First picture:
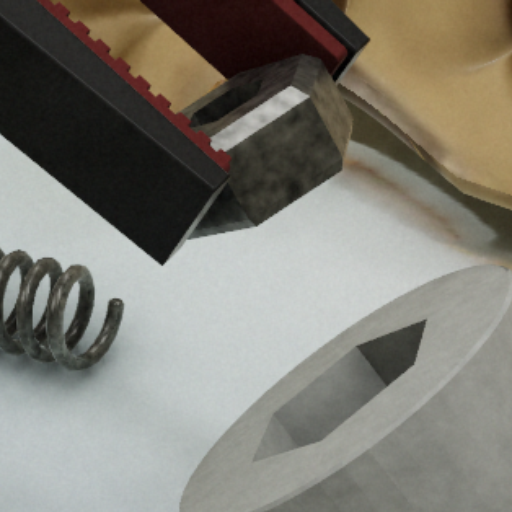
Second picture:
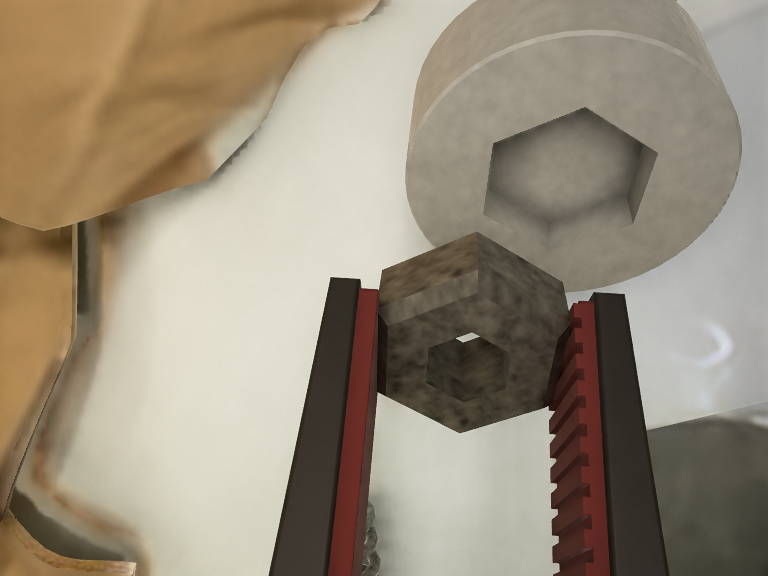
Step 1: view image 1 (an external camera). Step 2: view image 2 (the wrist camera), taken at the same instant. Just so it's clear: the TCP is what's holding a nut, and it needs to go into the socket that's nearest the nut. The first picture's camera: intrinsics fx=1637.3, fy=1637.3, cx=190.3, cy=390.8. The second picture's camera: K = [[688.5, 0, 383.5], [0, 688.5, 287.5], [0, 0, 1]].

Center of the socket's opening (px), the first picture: [339, 390]
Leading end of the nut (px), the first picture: [270, 186]
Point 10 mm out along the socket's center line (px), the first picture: [301, 341]
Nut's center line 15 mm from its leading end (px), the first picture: [226, 106]
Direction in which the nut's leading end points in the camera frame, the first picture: [0.49, 0.79, 0.36]
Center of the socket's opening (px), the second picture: [565, 185]
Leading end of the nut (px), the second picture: [466, 310]
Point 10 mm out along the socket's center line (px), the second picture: [570, 218]
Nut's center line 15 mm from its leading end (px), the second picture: [467, 366]
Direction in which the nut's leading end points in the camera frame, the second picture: [0.09, -0.58, 0.81]
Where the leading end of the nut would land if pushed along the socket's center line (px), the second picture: [468, 201]
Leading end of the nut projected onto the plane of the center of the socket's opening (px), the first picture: [378, 329]

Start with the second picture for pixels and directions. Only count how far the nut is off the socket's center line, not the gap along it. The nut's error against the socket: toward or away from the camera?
Away

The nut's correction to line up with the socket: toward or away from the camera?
Toward

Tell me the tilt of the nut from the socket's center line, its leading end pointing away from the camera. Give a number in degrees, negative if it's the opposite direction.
11.3

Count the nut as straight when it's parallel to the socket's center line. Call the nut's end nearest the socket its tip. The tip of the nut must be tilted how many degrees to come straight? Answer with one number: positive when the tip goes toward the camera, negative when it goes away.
+11.3°

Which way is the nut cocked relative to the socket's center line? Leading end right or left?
Left

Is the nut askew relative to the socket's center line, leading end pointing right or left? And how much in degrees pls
Left, 2.3 degrees

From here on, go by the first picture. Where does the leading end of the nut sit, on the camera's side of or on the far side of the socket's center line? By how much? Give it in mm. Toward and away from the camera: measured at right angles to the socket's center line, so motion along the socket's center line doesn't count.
Far side, 16.3 mm
